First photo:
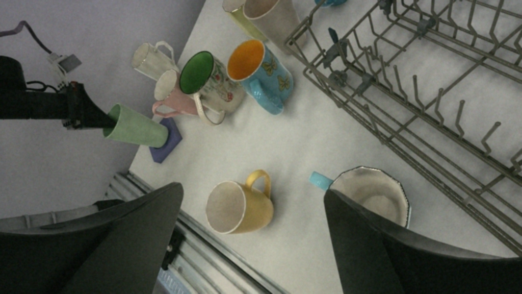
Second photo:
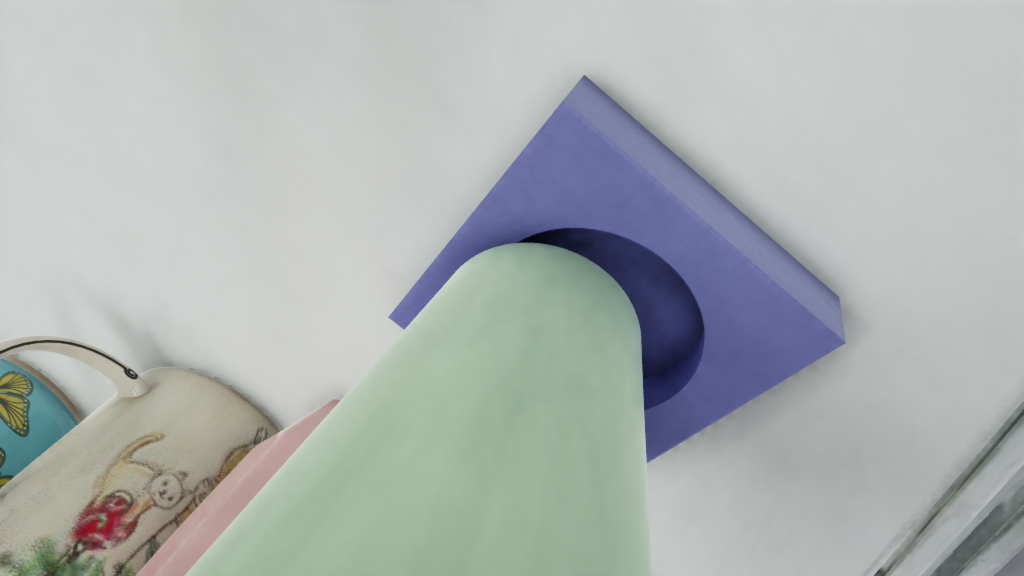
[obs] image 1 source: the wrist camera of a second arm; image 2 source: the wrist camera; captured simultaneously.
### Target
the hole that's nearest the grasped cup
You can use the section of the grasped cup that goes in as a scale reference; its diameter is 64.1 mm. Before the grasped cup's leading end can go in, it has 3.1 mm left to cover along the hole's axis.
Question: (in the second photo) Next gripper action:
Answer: Tilt the grasped cup's back end 3.4° to the left, pivoting on its leading end. Move the grasped cup 0.0131 m to the right and 0.0045 m toward the viewer. Then push it straight in.
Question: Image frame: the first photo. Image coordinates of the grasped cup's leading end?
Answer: (161, 137)
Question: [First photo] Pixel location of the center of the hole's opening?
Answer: (160, 137)
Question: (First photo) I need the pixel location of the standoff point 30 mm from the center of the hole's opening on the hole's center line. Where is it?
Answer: (150, 133)
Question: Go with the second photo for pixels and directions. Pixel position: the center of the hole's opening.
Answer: (586, 329)
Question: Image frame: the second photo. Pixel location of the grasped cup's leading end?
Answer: (539, 328)
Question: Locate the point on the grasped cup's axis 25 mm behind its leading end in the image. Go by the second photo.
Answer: (519, 381)
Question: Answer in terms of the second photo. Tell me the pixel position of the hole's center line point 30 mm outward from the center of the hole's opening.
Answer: (561, 395)
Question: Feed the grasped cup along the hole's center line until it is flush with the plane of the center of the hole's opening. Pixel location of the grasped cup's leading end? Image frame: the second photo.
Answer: (542, 322)
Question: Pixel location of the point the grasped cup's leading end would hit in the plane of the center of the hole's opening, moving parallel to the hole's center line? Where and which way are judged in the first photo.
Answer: (162, 137)
